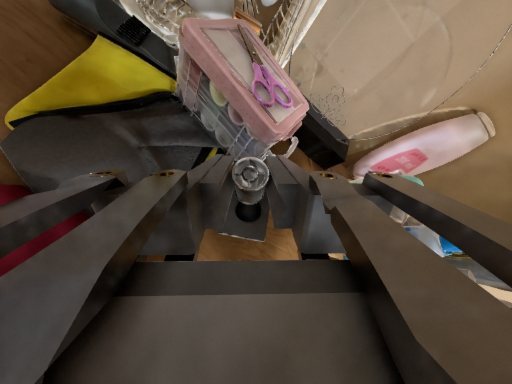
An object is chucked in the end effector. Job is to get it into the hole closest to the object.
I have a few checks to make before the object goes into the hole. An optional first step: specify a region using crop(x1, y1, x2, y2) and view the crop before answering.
crop(210, 150, 310, 250)
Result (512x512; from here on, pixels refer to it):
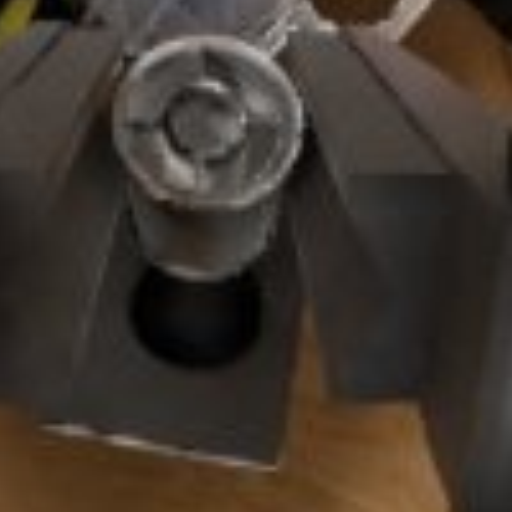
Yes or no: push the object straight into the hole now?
No. Move the object 0.08 cm left and 1.18 cm down in the image. Then slide it straight in.
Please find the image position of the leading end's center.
(203,207)
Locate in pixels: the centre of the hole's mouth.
(197,296)
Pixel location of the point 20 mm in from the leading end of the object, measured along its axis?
(205,160)
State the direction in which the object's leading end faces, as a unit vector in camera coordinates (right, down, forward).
[-0.05, 0.33, 0.94]
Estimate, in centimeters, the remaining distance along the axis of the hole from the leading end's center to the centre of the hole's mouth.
Unclear when looking along the axis: roughly 0.60 to 2.10 cm. A look from the side would help.
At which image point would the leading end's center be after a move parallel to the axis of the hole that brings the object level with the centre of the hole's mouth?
(202,233)
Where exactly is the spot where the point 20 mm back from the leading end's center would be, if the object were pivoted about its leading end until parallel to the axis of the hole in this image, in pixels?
(204,161)
